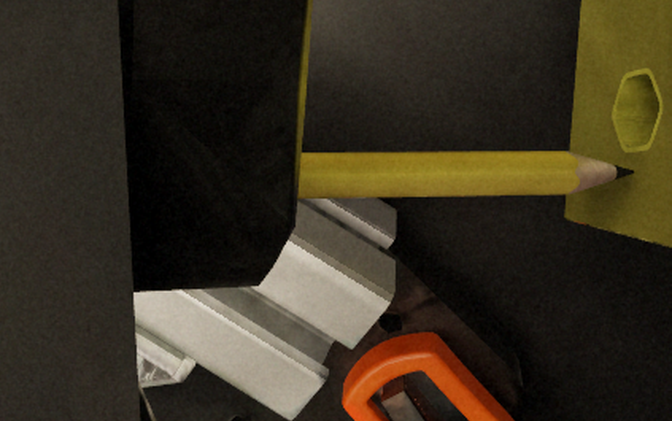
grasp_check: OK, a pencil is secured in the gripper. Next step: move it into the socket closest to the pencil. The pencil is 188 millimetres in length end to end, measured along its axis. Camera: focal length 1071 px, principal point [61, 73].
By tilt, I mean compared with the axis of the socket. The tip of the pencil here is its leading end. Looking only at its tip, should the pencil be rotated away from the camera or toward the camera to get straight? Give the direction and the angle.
Toward the camera, 10.1°
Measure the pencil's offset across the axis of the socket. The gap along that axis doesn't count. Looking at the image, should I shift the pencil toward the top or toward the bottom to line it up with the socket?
Shift it toward the top of the image.
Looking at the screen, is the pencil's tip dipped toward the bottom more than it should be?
No
